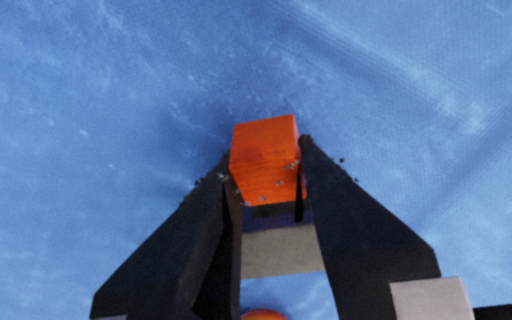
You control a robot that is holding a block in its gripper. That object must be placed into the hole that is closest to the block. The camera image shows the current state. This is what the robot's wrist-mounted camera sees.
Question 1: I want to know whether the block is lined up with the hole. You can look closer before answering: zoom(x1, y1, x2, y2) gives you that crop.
zoom(160, 120, 320, 280)
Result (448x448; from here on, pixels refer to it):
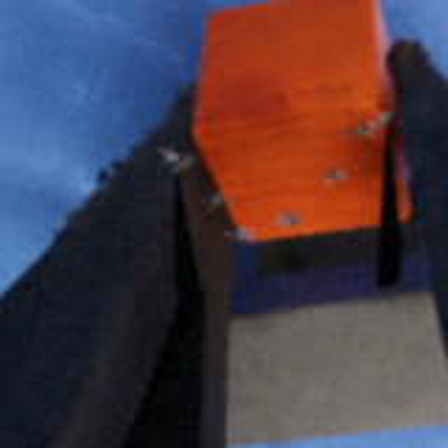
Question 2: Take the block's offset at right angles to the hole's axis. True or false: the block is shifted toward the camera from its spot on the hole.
True
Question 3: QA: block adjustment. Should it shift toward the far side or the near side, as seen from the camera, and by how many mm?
Far side, 7.0 mm
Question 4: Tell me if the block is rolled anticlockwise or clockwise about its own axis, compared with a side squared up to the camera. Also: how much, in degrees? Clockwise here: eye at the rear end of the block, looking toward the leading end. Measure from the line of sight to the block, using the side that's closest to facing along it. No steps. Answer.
15 deg clockwise
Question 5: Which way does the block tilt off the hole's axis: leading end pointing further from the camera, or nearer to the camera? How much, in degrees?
12 deg further
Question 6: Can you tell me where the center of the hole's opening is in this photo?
(340, 212)
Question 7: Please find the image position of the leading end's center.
(326, 169)
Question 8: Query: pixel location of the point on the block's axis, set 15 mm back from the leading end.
(302, 101)
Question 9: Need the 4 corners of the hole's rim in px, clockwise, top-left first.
(269, 177), (419, 152), (423, 253), (254, 277)
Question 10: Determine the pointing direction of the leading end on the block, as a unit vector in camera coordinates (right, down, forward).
[0.26, 0.69, 0.68]
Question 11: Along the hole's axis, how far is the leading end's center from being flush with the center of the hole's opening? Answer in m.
0.0137 m
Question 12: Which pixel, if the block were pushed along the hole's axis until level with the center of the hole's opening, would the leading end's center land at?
(346, 238)
